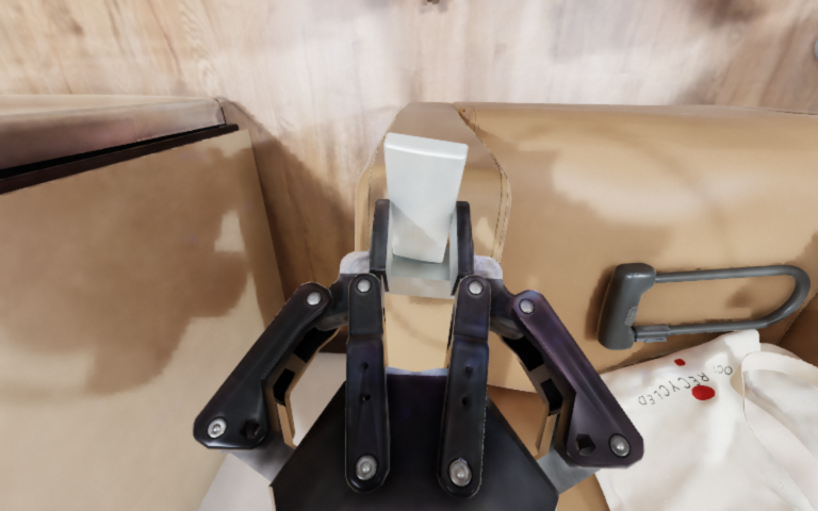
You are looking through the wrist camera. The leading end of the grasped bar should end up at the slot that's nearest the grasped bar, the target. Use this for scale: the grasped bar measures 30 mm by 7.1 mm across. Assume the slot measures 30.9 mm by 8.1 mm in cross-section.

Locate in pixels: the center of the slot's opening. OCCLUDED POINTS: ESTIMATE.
[416, 257]

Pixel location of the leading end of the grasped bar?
[417, 255]

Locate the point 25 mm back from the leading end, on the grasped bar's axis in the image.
[419, 234]

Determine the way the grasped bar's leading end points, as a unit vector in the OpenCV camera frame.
[-0.01, 0.43, 0.90]

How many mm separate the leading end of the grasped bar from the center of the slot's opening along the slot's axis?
3.6 mm

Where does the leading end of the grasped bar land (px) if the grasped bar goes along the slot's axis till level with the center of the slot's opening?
[417, 258]

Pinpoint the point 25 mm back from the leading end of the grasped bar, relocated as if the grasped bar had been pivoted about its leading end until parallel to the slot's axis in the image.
[419, 228]

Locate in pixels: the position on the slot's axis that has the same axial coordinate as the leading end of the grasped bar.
[416, 254]

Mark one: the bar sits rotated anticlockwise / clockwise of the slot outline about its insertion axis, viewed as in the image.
clockwise

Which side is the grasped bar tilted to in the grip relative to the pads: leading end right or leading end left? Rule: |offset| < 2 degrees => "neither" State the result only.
neither

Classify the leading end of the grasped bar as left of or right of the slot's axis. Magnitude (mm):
0.7 mm right

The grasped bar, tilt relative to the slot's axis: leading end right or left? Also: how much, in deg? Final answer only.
0 degrees

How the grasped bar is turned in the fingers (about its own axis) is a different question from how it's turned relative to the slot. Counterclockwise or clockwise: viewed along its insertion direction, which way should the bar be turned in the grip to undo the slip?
It should be turned counterclockwise in the grip.

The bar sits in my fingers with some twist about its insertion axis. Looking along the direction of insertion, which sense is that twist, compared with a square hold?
Clockwise

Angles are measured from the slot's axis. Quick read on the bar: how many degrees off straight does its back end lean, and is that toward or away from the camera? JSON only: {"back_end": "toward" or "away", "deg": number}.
{"back_end": "toward", "deg": 9}

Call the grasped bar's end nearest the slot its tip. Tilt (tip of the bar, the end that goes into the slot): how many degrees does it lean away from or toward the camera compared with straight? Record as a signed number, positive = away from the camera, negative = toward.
9°

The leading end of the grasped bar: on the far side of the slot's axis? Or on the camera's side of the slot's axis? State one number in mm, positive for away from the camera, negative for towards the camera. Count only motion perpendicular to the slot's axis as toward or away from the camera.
-0.6

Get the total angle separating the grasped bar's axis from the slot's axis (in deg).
9
